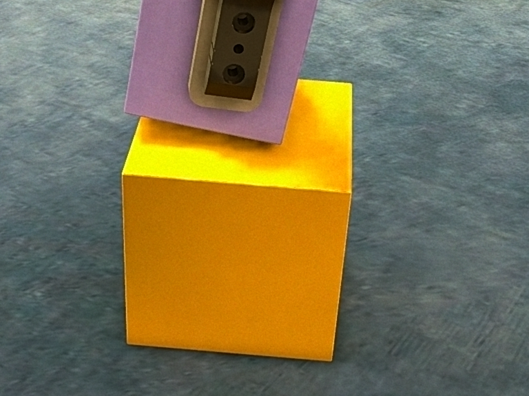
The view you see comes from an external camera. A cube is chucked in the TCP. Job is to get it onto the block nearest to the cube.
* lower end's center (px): [208, 96]
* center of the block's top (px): [245, 124]
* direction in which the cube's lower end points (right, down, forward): [-0.21, 0.84, 0.50]
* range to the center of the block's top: 34.6 cm
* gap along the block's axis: 0.006 m
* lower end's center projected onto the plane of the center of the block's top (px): [208, 111]

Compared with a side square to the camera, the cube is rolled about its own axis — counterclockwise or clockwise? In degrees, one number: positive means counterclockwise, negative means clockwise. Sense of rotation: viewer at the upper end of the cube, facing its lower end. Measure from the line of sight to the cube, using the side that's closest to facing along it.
1

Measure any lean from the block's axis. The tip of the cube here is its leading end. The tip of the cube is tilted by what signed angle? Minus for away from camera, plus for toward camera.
+4°

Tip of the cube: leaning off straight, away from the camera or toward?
Toward

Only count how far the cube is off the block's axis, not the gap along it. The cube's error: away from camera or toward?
Away from the camera.

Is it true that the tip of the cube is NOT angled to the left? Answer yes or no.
no

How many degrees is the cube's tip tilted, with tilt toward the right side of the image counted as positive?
-9°
